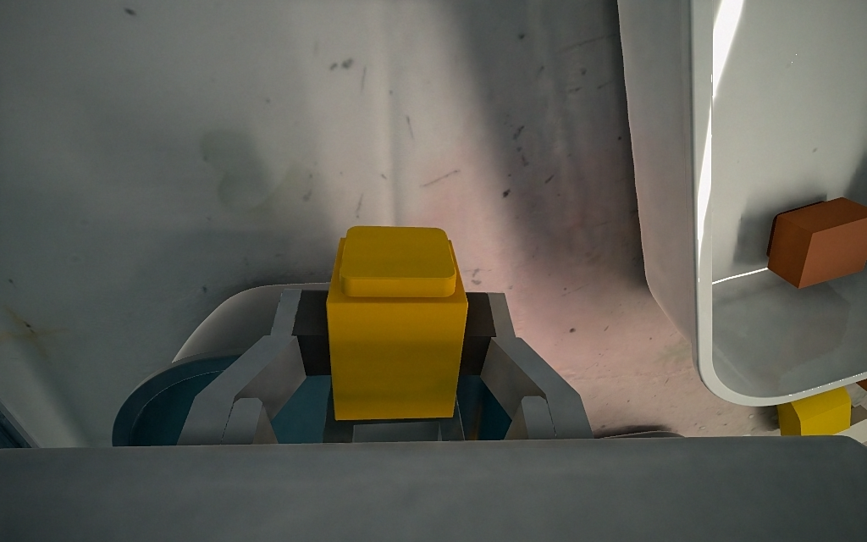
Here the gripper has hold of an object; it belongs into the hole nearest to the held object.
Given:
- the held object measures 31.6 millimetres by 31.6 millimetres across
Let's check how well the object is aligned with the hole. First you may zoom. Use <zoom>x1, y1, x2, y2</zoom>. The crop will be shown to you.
<zoom>190, 82, 650, 542</zoom>
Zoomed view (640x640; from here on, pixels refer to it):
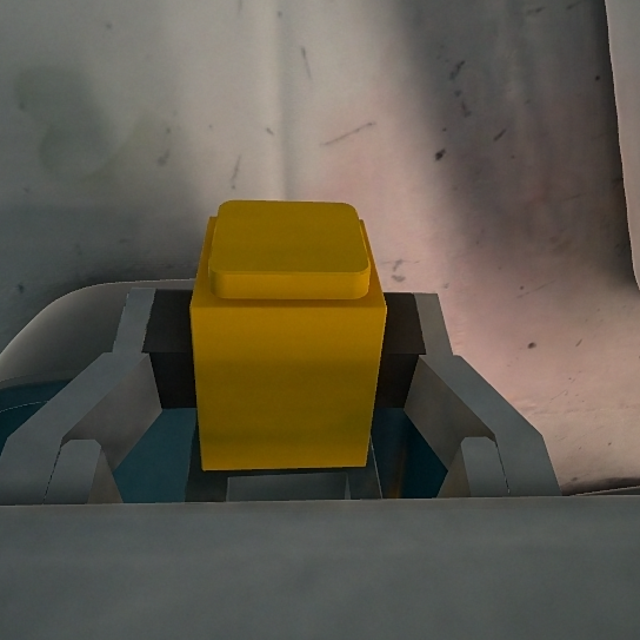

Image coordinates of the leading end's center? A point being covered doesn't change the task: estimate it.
(284, 408)

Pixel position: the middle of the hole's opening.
(289, 528)

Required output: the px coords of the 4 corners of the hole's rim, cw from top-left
(227, 477), (347, 471), (362, 588), (219, 598)

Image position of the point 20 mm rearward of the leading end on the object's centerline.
(286, 335)

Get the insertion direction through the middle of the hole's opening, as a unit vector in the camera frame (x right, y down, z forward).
[-0.06, 0.85, 0.52]

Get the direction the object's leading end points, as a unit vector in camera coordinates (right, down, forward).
[-0.07, 0.85, 0.52]

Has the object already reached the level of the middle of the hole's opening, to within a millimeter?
No

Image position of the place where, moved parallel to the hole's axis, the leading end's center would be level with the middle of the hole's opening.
(282, 527)

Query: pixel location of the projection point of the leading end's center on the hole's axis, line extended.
(292, 410)

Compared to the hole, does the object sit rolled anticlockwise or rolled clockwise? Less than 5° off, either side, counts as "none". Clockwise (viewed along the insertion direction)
none

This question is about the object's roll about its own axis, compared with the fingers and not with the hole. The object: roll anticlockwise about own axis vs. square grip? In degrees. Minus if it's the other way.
1.1

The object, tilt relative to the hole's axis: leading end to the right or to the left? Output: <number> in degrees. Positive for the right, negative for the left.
-0.6

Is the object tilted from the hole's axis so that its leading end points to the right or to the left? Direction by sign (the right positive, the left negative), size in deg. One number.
-0.6

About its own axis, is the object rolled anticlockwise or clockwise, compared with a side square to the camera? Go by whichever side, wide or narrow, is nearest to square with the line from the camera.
Anticlockwise
